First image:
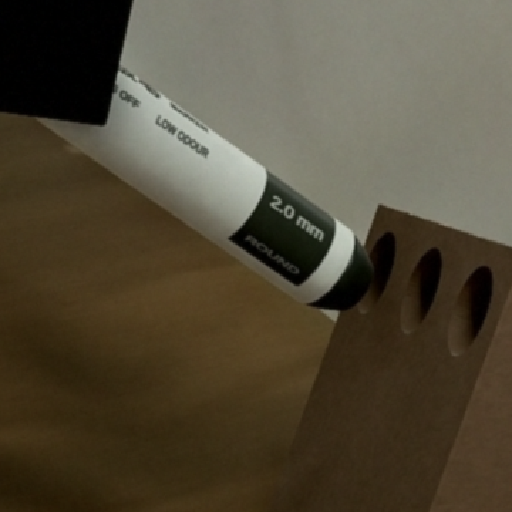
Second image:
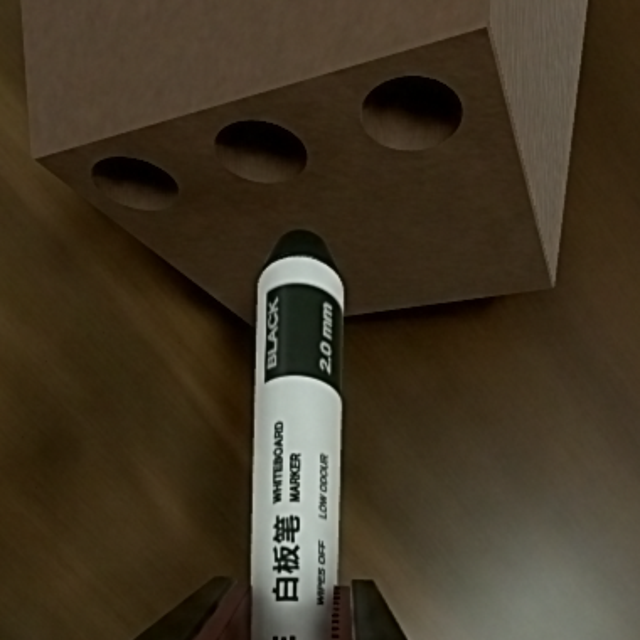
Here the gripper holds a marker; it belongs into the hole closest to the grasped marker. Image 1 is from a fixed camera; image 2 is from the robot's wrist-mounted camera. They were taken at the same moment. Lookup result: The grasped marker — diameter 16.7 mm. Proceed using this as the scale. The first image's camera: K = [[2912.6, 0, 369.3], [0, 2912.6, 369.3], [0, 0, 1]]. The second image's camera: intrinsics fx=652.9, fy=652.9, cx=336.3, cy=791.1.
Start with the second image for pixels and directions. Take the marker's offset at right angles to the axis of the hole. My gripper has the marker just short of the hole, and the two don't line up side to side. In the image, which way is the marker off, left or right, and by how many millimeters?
Right, 8.1 mm
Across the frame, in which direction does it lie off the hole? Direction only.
right
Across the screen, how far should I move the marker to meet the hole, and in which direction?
8.1 mm to the left
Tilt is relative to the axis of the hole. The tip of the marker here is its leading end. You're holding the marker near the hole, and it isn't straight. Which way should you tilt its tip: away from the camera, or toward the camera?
toward
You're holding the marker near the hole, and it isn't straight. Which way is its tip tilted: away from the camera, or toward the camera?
away
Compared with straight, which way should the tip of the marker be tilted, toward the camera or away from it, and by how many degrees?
Toward the camera, 16°
